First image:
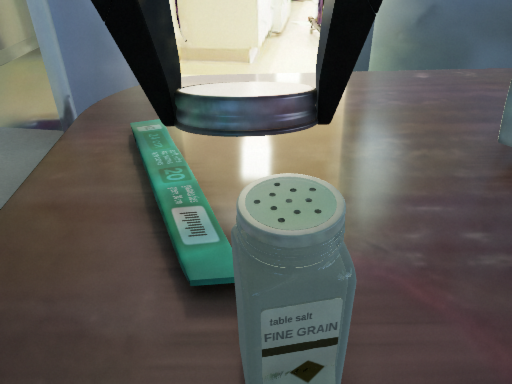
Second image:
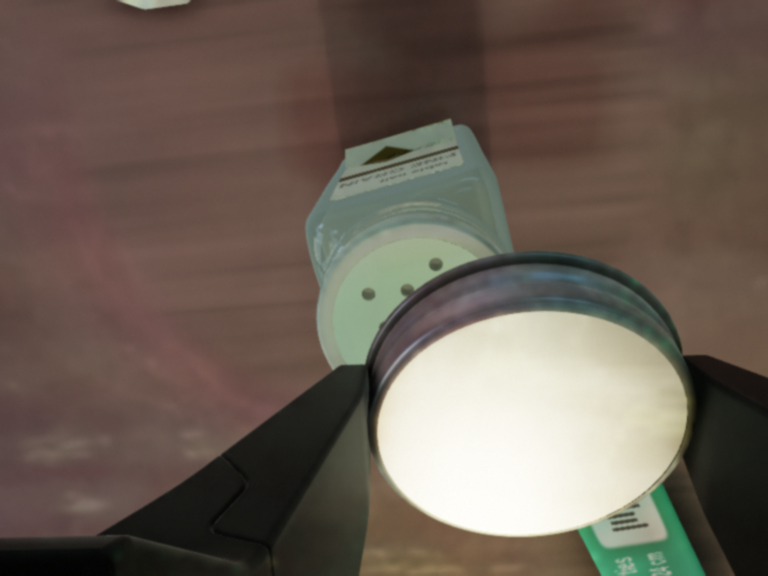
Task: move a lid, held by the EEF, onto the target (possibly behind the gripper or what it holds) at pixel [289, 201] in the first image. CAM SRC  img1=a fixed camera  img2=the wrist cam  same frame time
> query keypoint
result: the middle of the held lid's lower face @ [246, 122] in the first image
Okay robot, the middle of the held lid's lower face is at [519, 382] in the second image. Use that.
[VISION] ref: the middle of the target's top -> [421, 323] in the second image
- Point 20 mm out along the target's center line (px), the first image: [291, 151]
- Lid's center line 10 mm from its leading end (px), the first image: [246, 89]
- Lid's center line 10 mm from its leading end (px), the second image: [528, 432]
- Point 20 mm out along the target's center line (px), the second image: [421, 369]
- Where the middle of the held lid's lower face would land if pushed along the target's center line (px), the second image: [498, 304]
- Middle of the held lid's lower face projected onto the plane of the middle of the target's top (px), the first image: [249, 205]
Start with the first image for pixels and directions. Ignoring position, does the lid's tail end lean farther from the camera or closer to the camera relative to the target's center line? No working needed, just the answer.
Farther
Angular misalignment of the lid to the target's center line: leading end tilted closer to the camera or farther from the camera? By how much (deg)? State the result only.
Closer, 14°
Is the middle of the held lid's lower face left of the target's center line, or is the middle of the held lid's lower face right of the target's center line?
Left
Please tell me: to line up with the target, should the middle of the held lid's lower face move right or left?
Right
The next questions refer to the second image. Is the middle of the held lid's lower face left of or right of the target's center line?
Right
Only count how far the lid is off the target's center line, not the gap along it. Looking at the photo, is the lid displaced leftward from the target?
No
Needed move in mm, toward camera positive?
-1.7 mm
